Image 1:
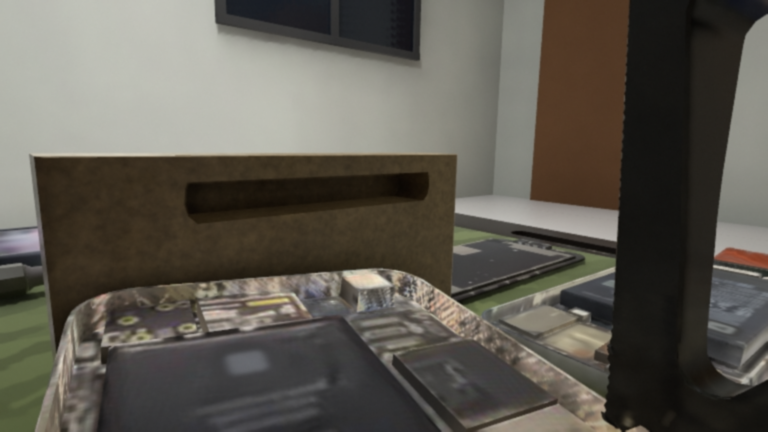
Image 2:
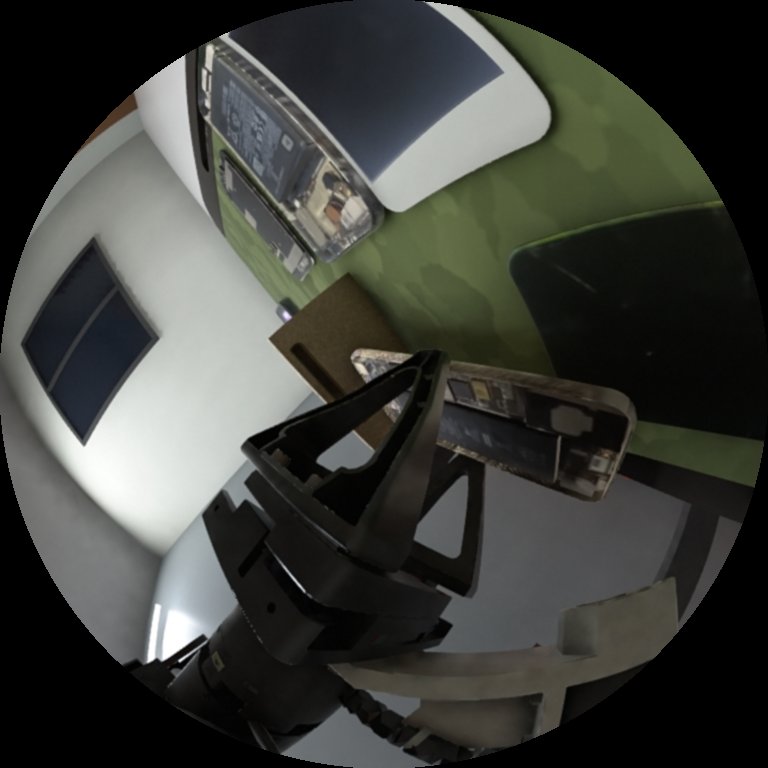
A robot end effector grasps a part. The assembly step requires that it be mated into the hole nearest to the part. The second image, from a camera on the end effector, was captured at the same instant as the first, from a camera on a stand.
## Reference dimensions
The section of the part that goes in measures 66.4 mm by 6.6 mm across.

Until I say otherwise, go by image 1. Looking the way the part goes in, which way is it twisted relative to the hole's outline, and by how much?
Clockwise, 2.7°
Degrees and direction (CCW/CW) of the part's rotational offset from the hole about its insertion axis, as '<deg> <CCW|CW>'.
2.7 CW
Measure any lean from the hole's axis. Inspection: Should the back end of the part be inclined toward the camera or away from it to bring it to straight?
The back end should be inclined 8.6° away from the camera.
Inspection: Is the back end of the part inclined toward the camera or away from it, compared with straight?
The back end is inclined 8.6° toward the camera.
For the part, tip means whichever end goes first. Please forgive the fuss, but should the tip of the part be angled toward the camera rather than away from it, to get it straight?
Yes
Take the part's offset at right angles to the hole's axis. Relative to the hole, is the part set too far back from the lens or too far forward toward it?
Too far forward toward the lens, 11.6 mm.
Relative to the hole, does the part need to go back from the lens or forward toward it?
Back from the lens, 11.6 mm.
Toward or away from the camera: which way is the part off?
Toward the camera
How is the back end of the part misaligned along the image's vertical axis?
Tilted down
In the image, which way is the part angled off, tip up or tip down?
Tip up
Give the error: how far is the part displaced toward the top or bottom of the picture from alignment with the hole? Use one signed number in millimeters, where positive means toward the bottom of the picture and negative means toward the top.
+24.8 mm
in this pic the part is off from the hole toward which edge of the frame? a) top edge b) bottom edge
b
